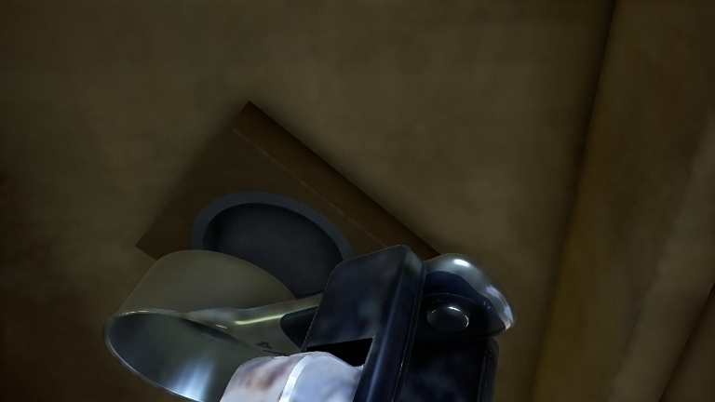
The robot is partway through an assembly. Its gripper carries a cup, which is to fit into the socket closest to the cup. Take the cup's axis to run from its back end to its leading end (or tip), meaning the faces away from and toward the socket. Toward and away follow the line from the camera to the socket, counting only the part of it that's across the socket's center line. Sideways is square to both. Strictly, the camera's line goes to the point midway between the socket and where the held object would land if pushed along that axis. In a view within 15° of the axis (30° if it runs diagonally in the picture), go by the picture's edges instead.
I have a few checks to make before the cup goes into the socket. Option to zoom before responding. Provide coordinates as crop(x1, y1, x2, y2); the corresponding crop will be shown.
crop(100, 72, 430, 402)
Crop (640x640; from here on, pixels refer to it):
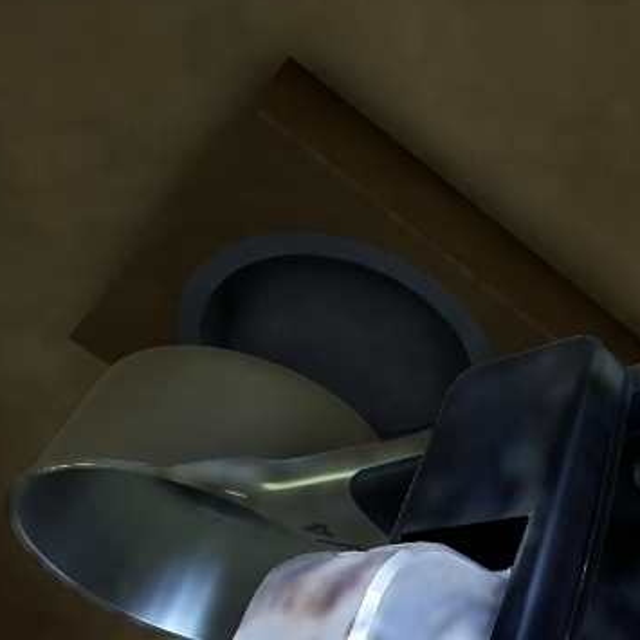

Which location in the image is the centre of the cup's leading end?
(249, 440)

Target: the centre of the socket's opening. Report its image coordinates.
(335, 368)

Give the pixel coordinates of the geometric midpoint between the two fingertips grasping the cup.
(619, 444)

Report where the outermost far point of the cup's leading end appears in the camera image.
(221, 504)

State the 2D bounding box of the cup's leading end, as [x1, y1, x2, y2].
[104, 339, 396, 523]

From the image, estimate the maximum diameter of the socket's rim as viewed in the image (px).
286

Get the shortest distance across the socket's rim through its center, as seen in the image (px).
194

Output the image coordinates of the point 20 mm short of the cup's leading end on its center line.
(202, 542)

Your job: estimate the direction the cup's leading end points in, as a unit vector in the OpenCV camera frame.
[0.20, -0.69, 0.70]

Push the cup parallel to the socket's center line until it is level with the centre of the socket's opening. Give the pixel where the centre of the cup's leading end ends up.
(301, 339)

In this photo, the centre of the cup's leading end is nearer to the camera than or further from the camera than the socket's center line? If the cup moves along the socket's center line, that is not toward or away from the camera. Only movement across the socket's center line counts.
nearer

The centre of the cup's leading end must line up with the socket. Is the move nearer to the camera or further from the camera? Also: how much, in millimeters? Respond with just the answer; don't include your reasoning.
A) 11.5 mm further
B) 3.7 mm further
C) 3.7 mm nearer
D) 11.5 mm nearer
B

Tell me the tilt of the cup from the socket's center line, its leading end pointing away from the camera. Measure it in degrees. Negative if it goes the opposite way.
-7.5

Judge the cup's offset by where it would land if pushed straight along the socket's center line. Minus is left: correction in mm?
8.6 mm

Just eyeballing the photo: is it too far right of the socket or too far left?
It's too far left.
